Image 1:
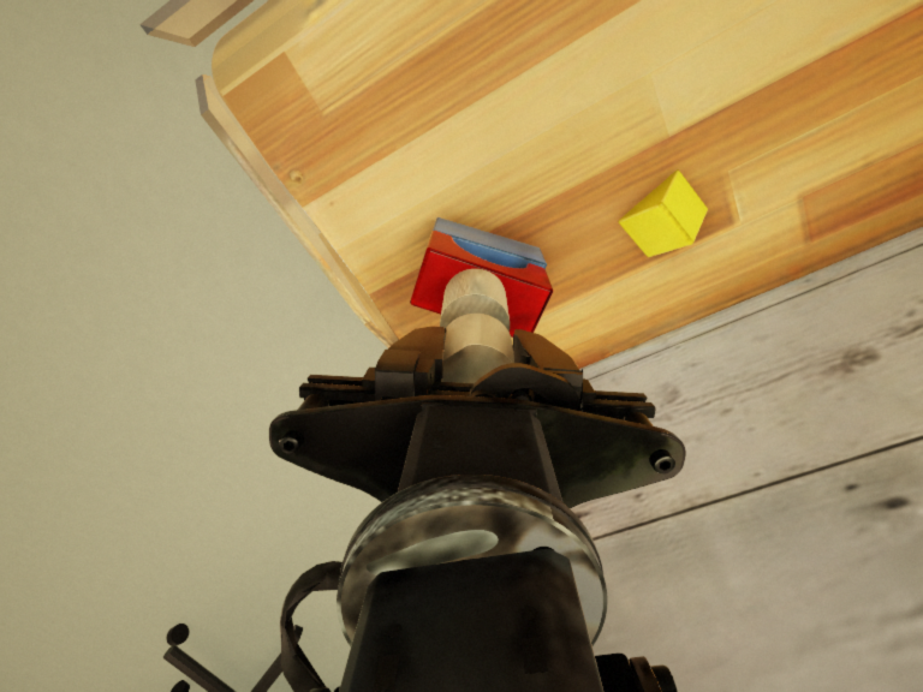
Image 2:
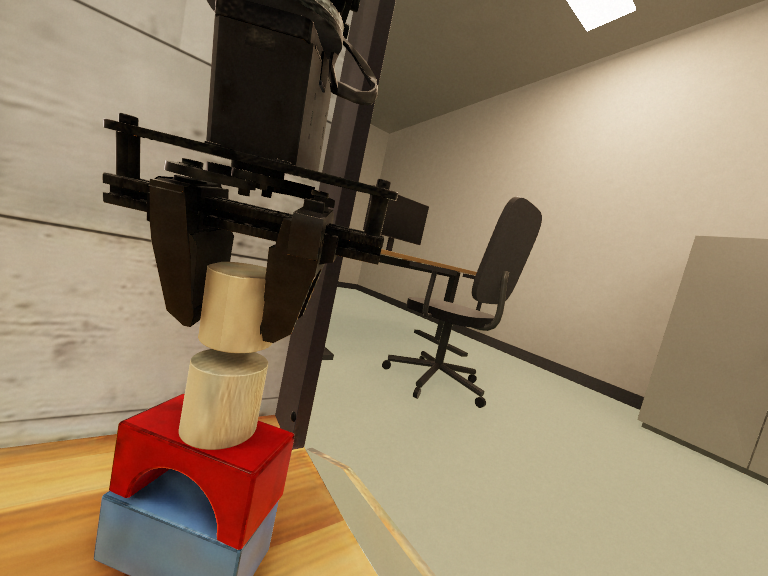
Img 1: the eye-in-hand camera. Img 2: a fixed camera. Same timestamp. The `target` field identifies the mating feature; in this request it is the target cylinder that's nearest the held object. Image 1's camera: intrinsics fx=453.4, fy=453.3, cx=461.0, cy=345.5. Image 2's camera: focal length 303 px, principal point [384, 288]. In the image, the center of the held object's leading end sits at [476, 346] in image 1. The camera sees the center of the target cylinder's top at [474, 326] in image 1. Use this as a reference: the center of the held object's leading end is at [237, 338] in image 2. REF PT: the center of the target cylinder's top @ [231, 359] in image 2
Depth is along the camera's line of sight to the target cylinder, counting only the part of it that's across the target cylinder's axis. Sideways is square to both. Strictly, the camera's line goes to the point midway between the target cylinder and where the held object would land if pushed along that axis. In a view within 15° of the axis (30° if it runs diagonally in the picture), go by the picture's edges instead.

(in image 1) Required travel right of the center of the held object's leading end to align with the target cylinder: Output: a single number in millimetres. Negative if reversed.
-0.5
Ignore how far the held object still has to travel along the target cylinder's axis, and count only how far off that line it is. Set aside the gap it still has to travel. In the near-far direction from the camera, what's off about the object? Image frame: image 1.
It's too far from the camera.
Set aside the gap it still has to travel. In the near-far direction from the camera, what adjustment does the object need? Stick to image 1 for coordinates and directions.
Move it nearer the camera.
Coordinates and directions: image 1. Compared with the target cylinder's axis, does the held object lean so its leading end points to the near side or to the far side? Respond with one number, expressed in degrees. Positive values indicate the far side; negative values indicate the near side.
5
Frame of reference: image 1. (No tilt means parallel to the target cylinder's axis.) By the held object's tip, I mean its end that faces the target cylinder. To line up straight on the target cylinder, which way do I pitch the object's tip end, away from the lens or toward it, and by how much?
Toward the lens, 5°
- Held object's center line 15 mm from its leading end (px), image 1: [475, 363]
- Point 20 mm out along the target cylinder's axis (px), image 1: [474, 351]
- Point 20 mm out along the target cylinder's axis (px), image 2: [240, 311]
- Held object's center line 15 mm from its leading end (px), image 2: [243, 304]
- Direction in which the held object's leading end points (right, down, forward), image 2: [-0.23, 0.96, 0.18]
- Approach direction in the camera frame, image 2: [-0.21, 0.97, 0.10]
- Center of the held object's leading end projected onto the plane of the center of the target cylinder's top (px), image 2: [234, 355]
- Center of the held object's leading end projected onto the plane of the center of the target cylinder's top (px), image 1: [476, 337]
